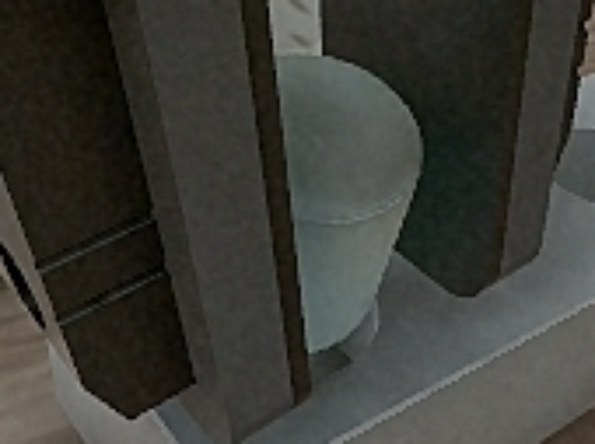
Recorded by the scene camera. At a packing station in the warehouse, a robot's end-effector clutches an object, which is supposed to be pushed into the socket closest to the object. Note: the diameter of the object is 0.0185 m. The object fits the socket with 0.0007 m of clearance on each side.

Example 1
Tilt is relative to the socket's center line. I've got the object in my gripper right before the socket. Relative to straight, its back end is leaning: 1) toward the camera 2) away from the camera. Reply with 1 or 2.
1

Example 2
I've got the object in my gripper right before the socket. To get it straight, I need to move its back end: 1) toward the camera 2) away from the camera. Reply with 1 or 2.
2

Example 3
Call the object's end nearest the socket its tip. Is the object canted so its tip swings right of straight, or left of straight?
Left
